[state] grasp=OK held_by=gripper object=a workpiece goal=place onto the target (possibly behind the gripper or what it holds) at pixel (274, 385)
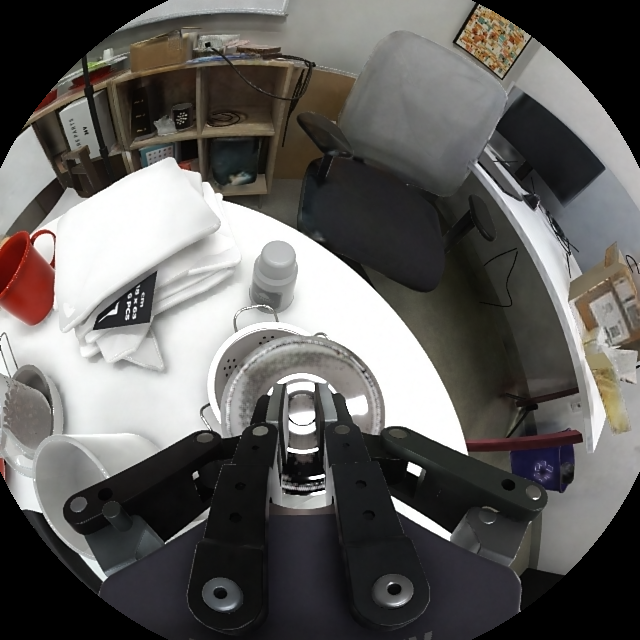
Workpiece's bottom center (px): [302, 413]
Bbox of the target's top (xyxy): [208, 322, 339, 452]
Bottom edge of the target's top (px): [273, 452]
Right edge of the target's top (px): [339, 388]
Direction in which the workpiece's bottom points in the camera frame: [-0.06, 0.45, 0.89]
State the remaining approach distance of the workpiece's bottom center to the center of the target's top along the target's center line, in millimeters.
Hard to tell from nearly end-on: probably 33 to 53 mm. A side view would settle it.
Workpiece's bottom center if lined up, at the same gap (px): [280, 376]
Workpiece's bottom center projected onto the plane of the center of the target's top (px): [291, 414]
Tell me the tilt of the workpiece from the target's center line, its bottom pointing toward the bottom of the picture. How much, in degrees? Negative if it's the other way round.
4
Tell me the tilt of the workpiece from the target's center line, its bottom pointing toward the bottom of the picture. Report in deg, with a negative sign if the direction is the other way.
4
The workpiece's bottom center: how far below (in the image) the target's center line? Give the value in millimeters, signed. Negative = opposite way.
21.0
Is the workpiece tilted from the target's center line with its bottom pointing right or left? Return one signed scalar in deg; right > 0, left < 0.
11
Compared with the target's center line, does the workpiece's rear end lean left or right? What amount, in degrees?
Left, 11°
